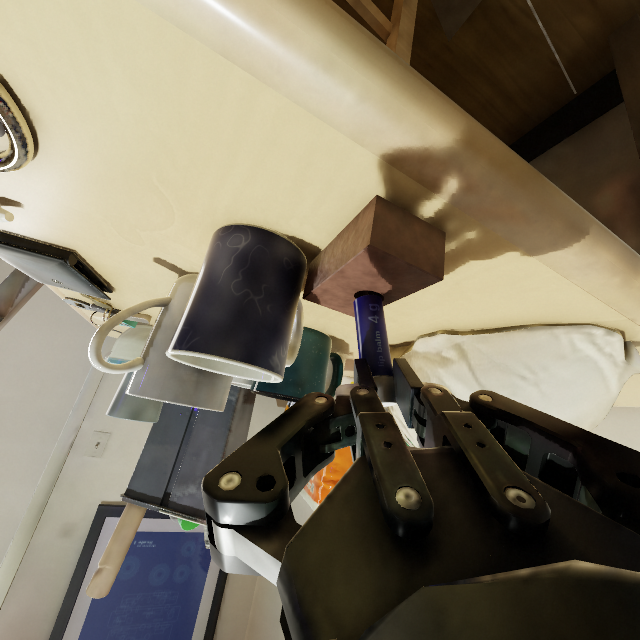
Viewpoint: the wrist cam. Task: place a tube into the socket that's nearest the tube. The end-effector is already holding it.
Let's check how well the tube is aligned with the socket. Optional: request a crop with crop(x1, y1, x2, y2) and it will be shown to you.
crop(280, 270, 430, 420)
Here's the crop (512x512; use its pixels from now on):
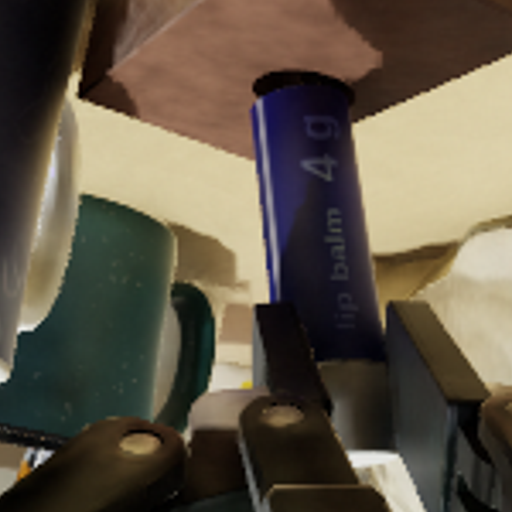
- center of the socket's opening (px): (303, 93)
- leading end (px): (298, 106)
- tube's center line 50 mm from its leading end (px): (331, 360)
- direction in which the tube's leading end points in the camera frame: [-0.05, -0.91, 0.40]
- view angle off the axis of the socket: 65°
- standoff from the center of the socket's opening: 2.9 mm
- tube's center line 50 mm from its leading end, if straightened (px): (263, 360)
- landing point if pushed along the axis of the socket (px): (300, 92)
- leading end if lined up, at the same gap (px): (301, 106)
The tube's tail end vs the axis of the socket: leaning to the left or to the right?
right
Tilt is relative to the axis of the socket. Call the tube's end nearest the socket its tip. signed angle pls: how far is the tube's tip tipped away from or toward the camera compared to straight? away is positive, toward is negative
+3°
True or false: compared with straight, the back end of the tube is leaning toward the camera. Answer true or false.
true
